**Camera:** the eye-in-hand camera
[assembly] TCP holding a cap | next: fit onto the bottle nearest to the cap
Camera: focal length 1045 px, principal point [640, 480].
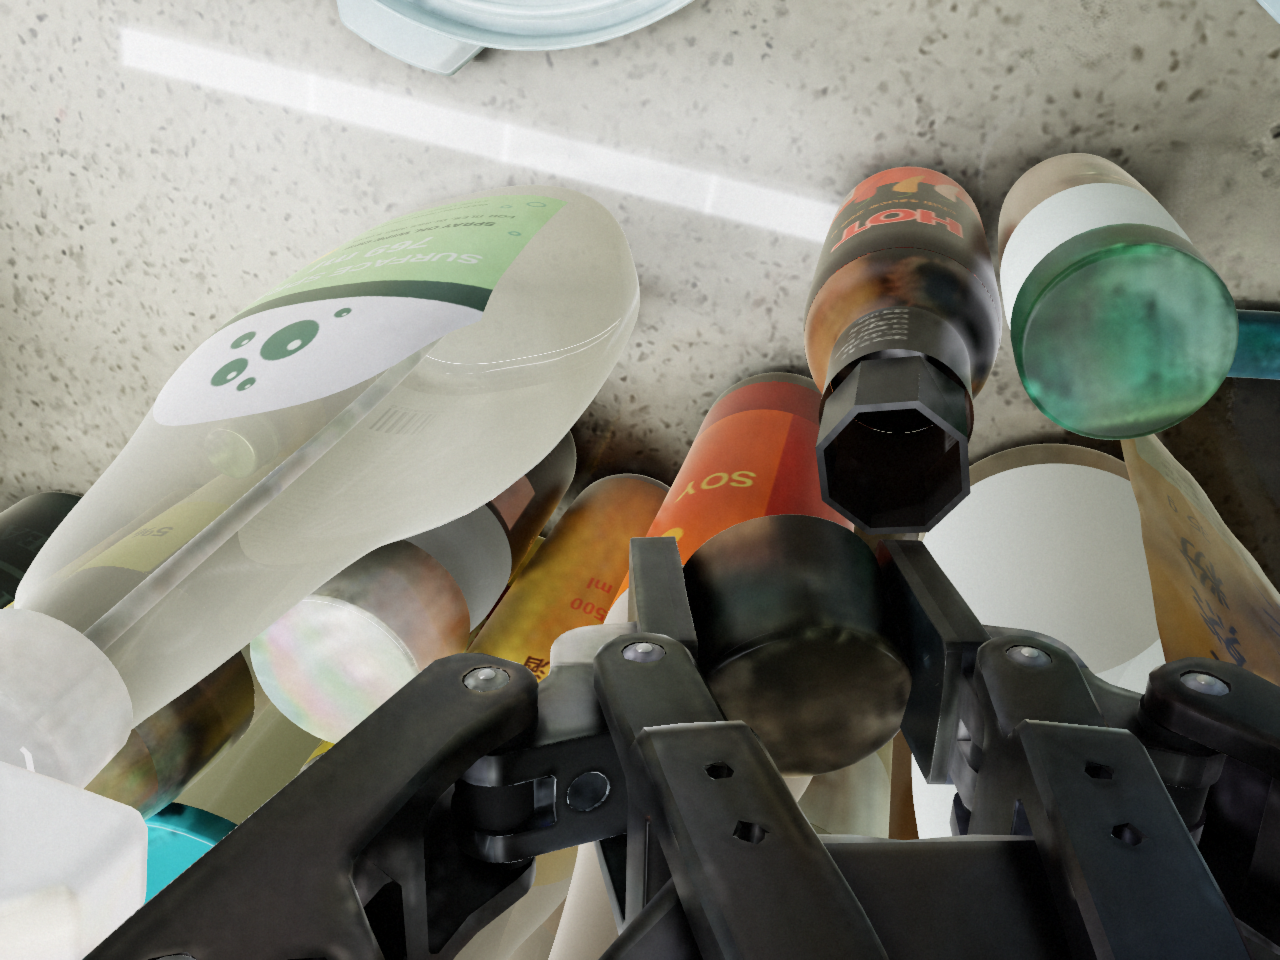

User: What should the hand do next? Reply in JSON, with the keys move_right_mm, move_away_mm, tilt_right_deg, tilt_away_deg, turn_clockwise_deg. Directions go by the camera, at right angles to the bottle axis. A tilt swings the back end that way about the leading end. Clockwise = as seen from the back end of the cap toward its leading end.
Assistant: {"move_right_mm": 16.0, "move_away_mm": -10.2, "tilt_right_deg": -16, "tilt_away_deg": -10, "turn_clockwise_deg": 0}
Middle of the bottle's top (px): [892, 469]
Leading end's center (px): [777, 591]
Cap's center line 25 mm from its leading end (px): [800, 713]
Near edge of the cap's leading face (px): [791, 512]
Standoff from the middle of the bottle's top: 29.5 mm
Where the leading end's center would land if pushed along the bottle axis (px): [797, 504]
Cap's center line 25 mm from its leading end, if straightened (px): [754, 688]
